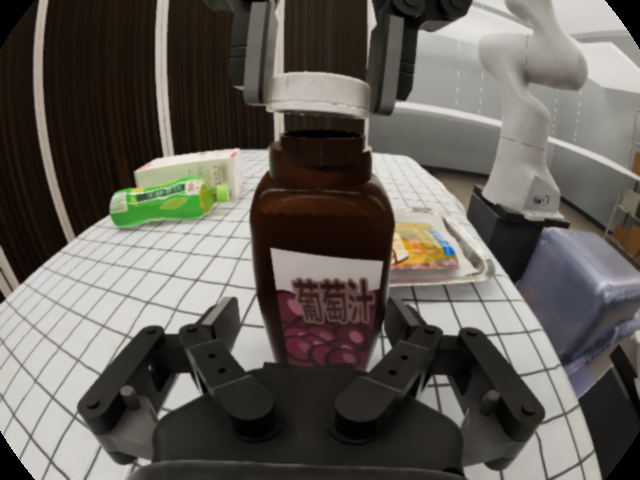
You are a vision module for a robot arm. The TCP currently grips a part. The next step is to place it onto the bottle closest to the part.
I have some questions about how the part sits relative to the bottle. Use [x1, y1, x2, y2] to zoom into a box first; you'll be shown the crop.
[250, 10, 430, 190]
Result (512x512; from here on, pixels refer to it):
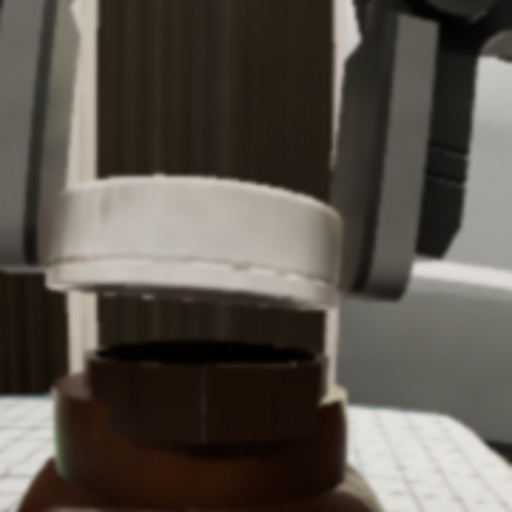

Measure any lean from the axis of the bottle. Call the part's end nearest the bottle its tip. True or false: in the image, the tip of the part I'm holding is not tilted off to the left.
False

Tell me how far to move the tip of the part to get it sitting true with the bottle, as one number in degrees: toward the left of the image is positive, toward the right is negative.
-3.9°

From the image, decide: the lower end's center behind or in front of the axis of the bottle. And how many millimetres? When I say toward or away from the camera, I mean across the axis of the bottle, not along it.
Unclear from this view: somewhere between 11.0 mm in front and 5.0 mm behind. I'd look again from closer, or from another side.

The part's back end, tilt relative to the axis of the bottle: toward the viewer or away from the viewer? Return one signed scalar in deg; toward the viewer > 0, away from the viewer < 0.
-4.7
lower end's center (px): (191, 295)
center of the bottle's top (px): (206, 351)
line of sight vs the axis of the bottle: 83.7°
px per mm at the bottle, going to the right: 7.5
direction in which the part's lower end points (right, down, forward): [-0.08, 0.90, 0.43]
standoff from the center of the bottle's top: 7.7 mm
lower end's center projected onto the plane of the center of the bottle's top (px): (191, 350)
